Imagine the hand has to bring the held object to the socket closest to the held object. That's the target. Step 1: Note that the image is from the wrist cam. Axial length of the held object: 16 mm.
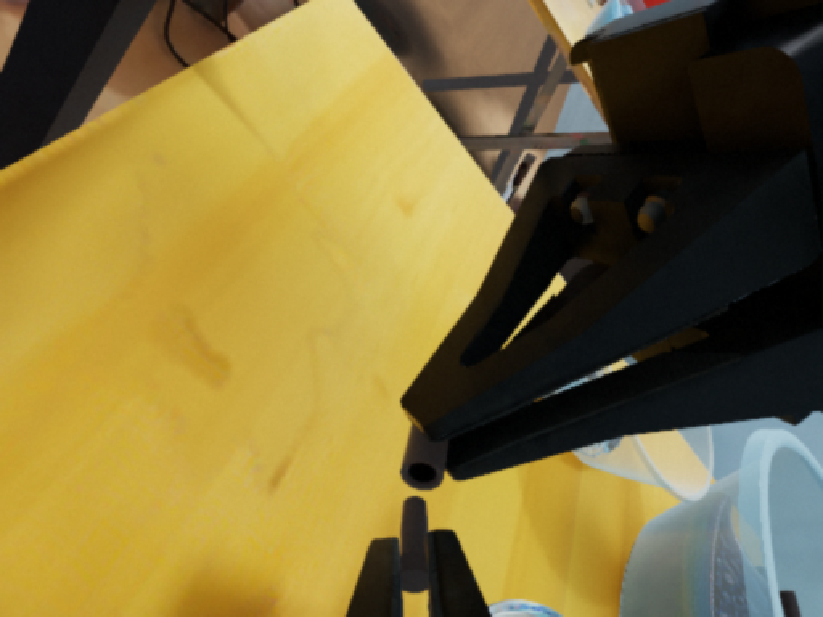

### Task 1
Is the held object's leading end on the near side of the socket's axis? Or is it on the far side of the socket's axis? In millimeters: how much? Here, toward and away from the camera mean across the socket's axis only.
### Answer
4.7 mm to the far side

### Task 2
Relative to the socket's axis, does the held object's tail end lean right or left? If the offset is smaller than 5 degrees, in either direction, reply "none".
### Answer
Right

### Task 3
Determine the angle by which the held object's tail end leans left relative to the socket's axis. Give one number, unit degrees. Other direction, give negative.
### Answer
-9
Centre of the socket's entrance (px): (421, 475)
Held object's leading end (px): (414, 504)
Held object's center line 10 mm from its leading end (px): (414, 550)
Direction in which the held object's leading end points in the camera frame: [0.01, -0.52, 0.86]
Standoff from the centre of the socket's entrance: 3.3 mm
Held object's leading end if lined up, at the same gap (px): (419, 487)
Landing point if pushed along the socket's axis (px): (417, 491)
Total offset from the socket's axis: 4.7 mm
